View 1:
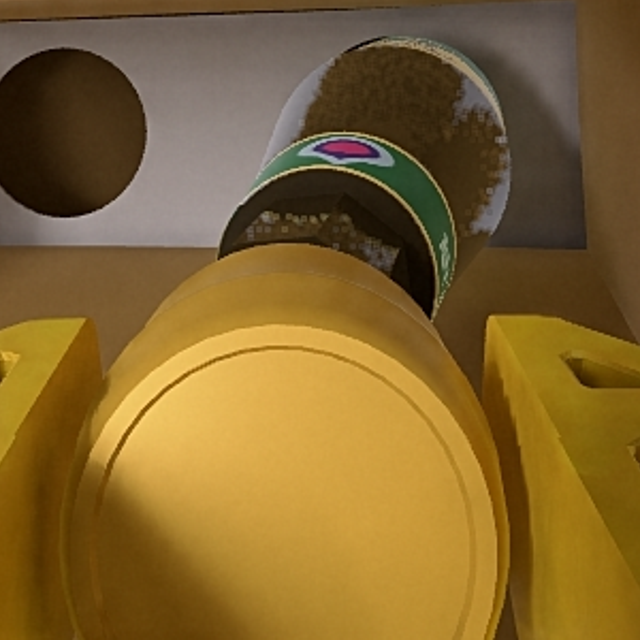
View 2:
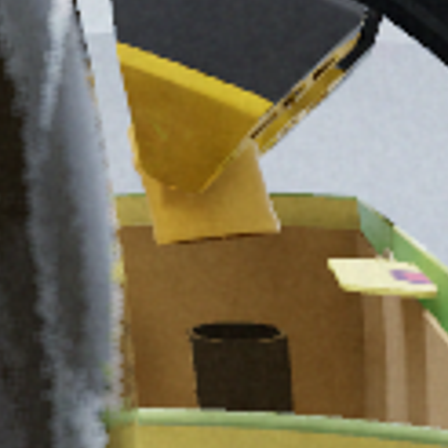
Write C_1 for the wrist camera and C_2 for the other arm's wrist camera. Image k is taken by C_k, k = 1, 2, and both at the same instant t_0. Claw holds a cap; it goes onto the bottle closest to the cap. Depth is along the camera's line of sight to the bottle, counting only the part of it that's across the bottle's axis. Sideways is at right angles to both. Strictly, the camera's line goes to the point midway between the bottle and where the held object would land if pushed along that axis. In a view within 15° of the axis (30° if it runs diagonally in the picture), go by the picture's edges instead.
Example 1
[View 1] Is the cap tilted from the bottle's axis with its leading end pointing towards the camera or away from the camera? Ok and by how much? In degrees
away, 10°

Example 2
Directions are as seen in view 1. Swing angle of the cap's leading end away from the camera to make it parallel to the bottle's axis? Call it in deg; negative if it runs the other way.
-10

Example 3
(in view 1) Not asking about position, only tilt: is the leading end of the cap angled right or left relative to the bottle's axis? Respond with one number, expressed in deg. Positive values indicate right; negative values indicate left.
-5

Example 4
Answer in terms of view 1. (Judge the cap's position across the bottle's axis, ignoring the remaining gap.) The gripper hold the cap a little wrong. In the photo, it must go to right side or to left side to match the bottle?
Left side

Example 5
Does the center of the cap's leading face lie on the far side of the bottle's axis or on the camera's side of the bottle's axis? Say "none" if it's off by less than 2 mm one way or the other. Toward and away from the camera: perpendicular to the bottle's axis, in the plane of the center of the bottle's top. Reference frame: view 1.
camera's side

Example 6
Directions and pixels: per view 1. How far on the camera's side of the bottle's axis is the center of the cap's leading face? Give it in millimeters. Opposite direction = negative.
+3.7
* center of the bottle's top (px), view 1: (287, 345)
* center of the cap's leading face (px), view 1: (290, 414)
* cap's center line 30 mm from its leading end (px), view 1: (283, 526)
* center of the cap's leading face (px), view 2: (219, 238)
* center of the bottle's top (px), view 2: (236, 331)
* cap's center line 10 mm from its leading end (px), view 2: (209, 202)
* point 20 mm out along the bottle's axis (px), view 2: (227, 259)
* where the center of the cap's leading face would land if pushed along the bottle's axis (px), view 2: (231, 327)
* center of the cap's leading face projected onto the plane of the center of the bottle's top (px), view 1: (326, 335)

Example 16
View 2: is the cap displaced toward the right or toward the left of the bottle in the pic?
toward the left

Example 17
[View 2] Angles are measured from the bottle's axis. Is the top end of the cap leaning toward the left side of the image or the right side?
Left side

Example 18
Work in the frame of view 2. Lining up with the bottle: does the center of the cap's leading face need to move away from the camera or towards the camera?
towards

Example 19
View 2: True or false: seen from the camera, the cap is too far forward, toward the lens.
False
